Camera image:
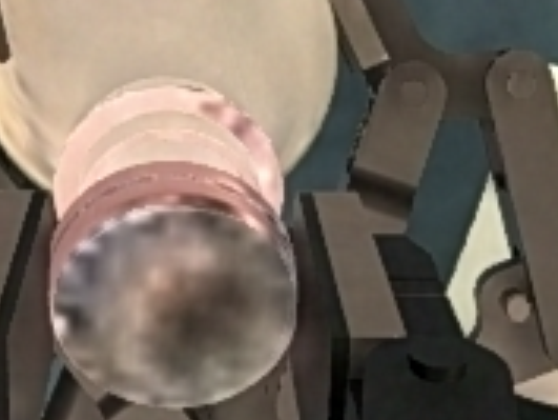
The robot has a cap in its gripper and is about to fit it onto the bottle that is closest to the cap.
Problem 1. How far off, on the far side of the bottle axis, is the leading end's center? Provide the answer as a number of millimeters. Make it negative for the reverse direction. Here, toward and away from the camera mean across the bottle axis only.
-3.9

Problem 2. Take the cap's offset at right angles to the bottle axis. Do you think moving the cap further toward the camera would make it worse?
Yes

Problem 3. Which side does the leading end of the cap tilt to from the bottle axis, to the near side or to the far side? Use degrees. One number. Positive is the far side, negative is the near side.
-5

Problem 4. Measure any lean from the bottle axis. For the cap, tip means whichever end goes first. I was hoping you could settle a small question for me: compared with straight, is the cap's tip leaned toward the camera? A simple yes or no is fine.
Yes

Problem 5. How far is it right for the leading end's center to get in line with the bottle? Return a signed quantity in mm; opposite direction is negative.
-0.3
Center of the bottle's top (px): x=170, y=217
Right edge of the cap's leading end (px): x=294, y=272
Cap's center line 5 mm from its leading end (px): x=170, y=292
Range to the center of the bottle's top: 18.4 cm
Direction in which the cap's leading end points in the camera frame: [-0.03, -0.41, 0.91]

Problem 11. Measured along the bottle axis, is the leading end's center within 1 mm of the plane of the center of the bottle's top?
No
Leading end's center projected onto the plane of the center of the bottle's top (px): x=174, y=190
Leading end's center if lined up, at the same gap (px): x=167, y=298
